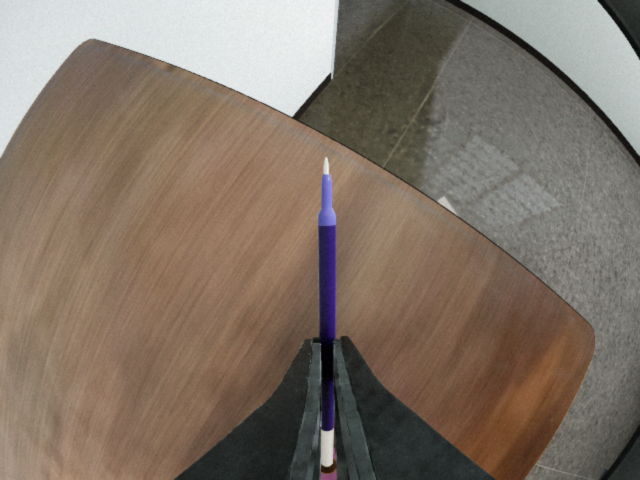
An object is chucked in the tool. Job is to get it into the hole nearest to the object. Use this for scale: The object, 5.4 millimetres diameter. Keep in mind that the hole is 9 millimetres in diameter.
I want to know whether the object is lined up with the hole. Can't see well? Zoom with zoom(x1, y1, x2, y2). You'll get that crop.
zoom(270, 380, 370, 480)
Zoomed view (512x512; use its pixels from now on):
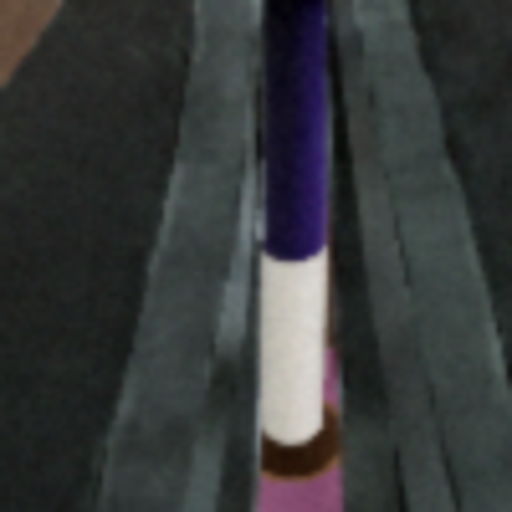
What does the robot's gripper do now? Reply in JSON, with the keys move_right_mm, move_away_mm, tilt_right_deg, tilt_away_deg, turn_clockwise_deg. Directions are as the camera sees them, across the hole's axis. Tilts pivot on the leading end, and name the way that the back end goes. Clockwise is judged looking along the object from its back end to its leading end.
{"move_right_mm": 0.0, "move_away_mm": -0.2, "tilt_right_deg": 0, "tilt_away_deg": -8, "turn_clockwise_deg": 0}
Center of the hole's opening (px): [291, 436]
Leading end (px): [291, 421]
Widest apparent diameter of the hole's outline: 100 px
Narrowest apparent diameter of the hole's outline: 80 px
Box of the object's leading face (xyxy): [261, 399, 321, 443]
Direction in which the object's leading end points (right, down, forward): [0.01, 0.99, 0.17]
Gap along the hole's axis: 2.9 mm
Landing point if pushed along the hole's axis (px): [291, 434]
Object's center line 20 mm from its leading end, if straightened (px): [291, 313]
